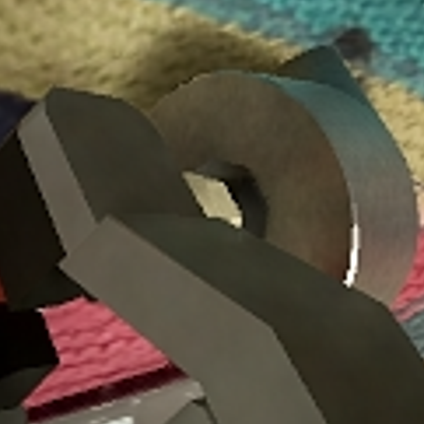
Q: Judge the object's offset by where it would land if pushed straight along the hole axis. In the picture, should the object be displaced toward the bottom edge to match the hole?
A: No

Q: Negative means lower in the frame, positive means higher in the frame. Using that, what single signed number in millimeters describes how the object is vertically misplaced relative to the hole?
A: -1.0 mm
